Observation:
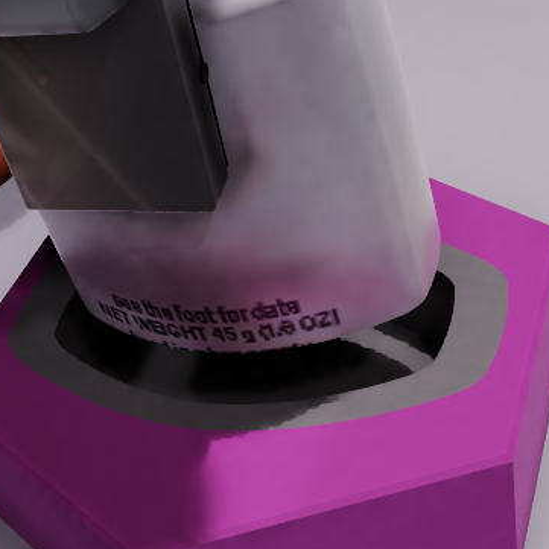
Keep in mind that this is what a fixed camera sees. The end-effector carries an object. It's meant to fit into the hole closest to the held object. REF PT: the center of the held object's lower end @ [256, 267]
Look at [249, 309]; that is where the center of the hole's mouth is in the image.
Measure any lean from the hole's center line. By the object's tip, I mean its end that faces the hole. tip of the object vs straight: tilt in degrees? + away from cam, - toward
+5°

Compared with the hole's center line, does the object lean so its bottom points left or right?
right

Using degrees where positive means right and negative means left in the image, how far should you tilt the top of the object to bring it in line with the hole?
7°

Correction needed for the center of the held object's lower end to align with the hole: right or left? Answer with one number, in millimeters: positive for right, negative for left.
-1.9

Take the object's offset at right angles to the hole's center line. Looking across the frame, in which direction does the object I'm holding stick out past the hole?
To the right.

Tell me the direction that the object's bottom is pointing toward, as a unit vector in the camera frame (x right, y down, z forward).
[0.31, 0.68, 0.66]

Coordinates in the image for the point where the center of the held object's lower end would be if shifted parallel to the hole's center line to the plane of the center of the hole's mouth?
[264, 307]
